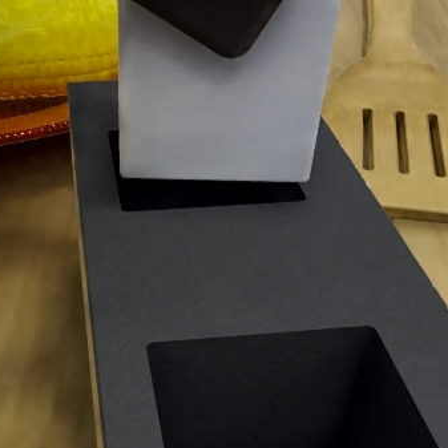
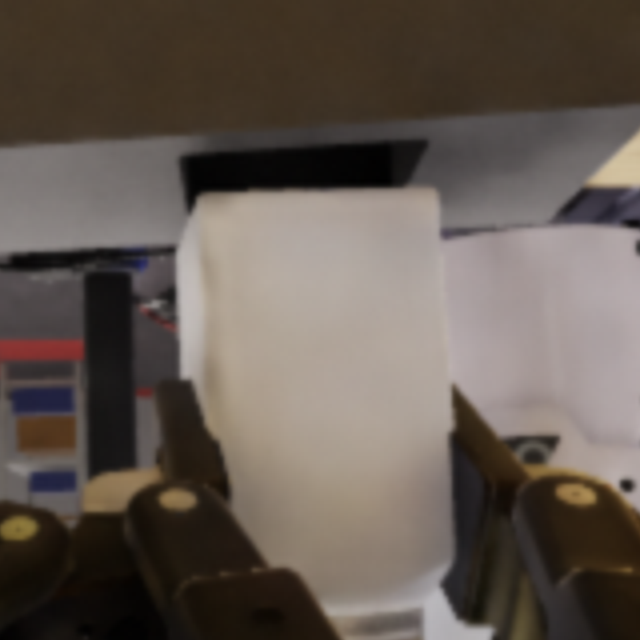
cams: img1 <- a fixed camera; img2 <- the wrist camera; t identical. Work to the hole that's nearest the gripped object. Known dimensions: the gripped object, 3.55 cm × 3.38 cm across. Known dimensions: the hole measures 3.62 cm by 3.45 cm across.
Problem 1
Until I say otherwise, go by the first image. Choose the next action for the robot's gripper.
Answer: Roll the gripped object 8 deg counterclockwise, as seen from its back end. Move the gripped object 1.8 mm left. Then slide it straight in.
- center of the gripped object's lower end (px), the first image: (210, 140)
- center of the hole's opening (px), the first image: (200, 163)
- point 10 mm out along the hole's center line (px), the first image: (203, 116)
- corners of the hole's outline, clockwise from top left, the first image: (107, 130), (266, 122), (308, 200), (121, 212)
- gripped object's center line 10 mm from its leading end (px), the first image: (214, 91)
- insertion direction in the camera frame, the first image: [0.00, 0.72, 0.69]
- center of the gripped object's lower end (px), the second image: (293, 221)
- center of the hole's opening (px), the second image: (295, 186)
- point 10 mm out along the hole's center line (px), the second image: (298, 249)
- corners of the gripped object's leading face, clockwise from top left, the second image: (197, 191), (439, 184), (371, 245), (175, 251)
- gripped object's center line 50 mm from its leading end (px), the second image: (311, 546)
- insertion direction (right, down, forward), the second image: [-0.02, -0.99, 0.13]
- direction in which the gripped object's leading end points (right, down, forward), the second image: [-0.03, -0.99, 0.12]
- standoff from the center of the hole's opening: 5.1 mm
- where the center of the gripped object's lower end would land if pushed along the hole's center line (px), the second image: (292, 189)
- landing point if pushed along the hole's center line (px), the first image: (209, 163)
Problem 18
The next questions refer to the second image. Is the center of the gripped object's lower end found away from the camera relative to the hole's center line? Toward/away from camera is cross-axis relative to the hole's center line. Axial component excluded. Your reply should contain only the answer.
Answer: yes
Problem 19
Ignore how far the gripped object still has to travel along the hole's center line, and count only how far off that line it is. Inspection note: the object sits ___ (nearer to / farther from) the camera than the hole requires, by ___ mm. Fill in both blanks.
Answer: Farther from, 1.7 mm
